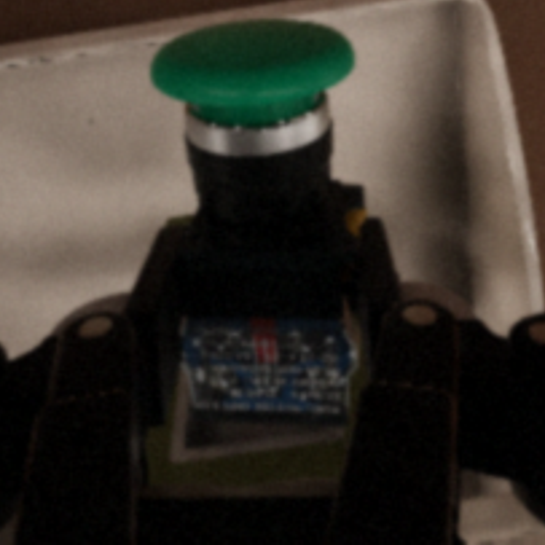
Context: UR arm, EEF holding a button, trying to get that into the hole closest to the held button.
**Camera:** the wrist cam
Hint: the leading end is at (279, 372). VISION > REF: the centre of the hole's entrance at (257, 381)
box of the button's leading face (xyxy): [194, 326, 352, 427]
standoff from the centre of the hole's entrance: 19.0 mm
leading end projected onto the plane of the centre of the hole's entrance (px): (292, 427)
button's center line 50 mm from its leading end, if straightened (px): (236, 196)
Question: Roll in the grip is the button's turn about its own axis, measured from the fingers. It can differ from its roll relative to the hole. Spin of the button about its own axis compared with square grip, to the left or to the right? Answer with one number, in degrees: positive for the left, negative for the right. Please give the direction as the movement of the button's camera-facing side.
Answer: 6
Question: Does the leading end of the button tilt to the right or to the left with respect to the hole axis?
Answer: left
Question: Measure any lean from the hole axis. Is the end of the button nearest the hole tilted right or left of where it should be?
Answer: left
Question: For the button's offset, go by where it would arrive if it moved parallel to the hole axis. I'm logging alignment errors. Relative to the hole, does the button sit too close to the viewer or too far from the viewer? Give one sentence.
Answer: It sits too close to the viewer.
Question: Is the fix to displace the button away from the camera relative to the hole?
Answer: Yes
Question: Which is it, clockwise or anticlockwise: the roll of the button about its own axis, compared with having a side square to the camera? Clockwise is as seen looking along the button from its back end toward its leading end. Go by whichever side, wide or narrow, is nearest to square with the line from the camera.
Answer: clockwise
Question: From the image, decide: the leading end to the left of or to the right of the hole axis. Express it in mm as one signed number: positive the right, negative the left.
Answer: 5.5
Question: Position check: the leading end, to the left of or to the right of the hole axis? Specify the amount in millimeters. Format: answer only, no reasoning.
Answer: right, 5.5 mm
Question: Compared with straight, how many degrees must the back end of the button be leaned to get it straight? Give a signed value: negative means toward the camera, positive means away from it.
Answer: -8°
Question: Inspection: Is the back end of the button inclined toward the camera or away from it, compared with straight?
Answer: The back end is inclined 8° away from the camera.
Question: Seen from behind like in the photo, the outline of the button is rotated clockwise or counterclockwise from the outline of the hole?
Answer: clockwise
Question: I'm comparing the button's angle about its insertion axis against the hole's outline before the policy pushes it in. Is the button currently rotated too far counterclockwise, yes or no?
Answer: No.
